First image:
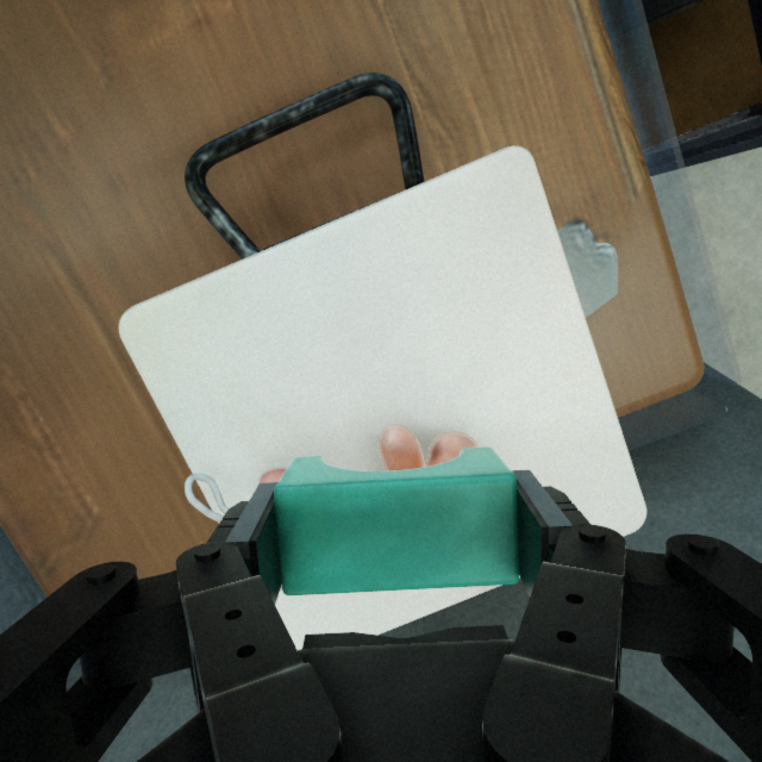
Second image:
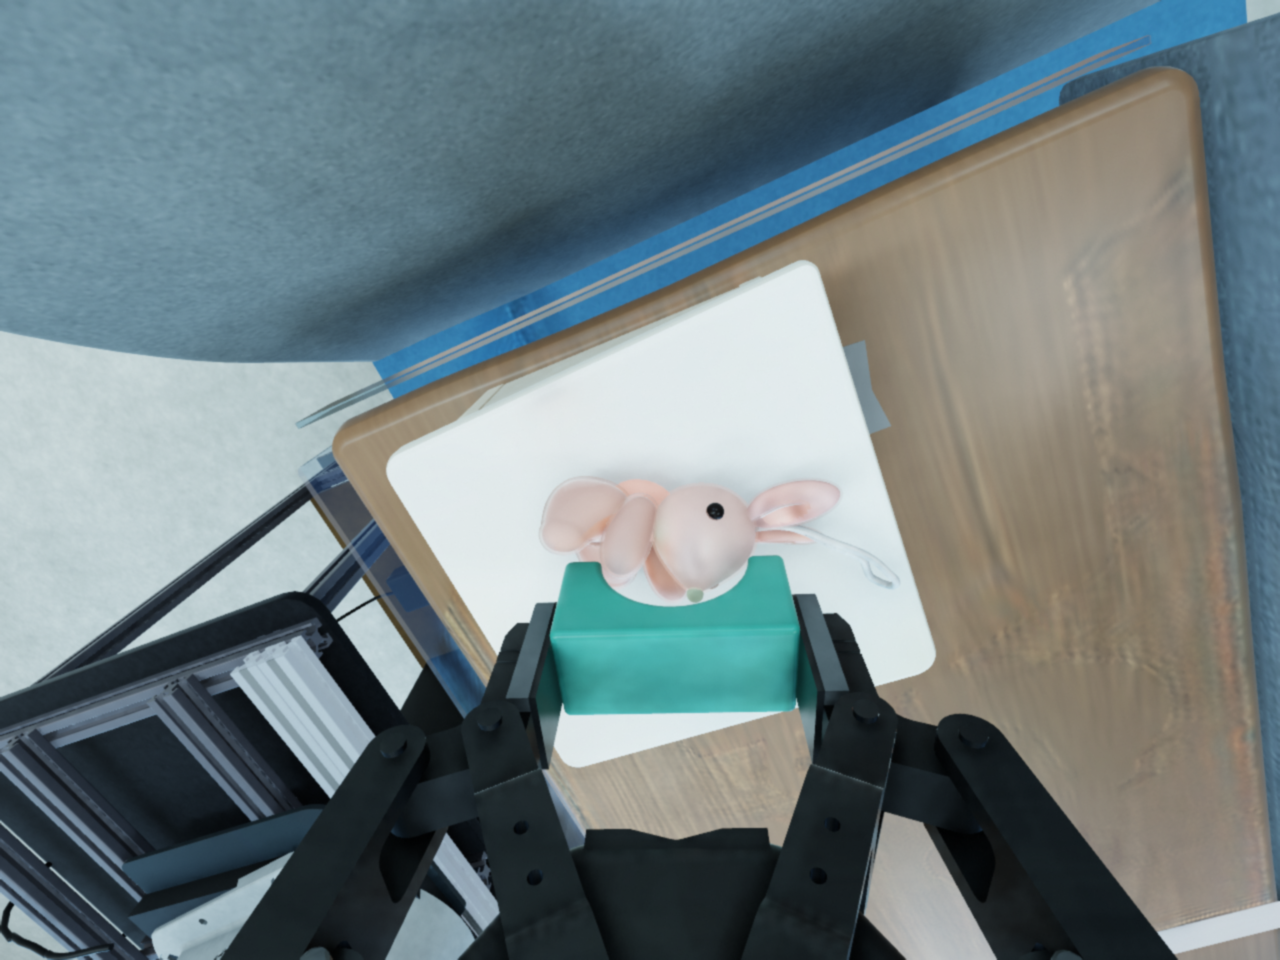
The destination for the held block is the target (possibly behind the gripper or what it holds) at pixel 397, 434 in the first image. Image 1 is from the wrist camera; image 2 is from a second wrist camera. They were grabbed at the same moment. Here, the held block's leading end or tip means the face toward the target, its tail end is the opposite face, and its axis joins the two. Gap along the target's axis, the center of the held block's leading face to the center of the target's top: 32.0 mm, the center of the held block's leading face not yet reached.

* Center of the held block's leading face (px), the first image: [394, 497]
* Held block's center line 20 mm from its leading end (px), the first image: [396, 522]
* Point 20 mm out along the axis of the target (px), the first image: [400, 454]
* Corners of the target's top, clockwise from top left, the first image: [107, 318], [527, 136], [657, 537], [294, 669]
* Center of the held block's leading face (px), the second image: [675, 596]
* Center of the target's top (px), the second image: [669, 565]
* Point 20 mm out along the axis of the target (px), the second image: [668, 599]
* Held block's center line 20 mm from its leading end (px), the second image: [675, 646]
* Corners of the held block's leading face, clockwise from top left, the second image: [565, 559], [782, 552], [778, 631], [578, 636]
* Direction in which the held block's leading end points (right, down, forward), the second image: [0.04, -0.50, 0.87]
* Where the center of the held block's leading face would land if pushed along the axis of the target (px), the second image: [675, 542]
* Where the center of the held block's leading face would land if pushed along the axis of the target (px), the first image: [391, 458]

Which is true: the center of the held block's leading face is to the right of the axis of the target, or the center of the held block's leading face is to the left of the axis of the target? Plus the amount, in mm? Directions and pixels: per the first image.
3.0 mm left

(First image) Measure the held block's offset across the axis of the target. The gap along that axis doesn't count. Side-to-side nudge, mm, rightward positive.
3.0 mm

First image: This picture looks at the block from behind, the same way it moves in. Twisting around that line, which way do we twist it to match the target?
Counterclockwise.

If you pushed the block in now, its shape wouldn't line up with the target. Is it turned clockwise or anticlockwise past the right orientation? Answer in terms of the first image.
It's turned clockwise past it.

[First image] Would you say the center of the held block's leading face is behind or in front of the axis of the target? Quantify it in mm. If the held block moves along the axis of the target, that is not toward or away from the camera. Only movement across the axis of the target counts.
8.8 mm behind

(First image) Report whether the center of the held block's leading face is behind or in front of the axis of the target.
Behind

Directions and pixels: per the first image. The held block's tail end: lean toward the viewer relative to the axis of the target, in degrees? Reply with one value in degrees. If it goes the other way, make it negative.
7

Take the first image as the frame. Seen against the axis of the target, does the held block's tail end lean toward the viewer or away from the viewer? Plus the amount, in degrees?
7° toward

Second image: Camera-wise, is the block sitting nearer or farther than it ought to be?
nearer

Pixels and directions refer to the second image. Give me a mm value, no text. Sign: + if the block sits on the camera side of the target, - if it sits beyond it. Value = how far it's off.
9.0

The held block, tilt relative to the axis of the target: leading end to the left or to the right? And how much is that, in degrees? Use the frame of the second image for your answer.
1° left
